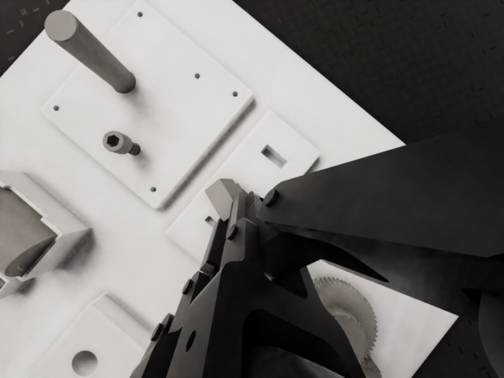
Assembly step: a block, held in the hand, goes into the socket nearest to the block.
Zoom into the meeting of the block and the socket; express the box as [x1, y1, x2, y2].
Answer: [180, 140, 280, 240]
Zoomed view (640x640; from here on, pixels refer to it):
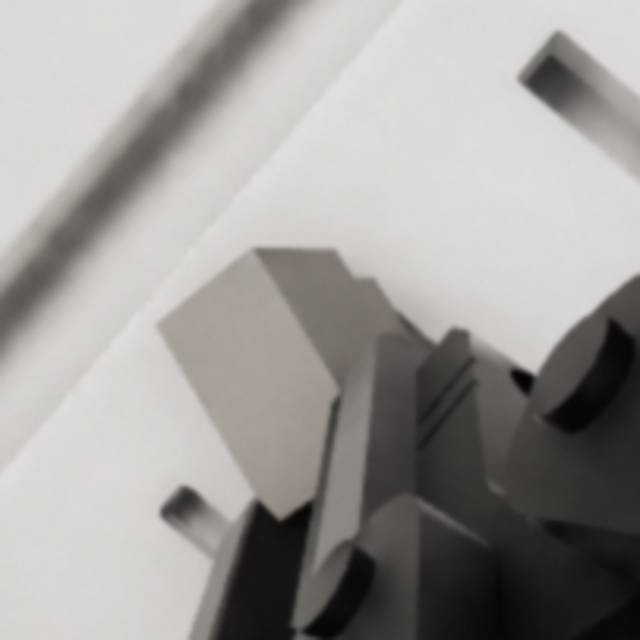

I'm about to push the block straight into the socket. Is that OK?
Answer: No. Tilt the block's tail end 21 deg to the right and 4 deg toward the top of the picture, pivoting on its leading end. Then slide it straight in.
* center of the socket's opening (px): (389, 364)
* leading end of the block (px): (385, 360)
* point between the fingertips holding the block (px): (398, 525)
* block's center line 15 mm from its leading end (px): (321, 374)
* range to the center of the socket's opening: 12.3 cm
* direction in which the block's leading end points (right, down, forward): [0.35, -0.05, 0.94]
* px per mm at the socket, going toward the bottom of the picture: 8.9

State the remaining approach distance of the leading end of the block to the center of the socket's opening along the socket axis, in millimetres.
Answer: Hard to tell from nearly end-on: roughly 0 to 10 mm. A look from the side would settle it.
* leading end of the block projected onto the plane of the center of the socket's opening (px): (387, 359)
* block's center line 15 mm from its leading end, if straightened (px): (377, 363)
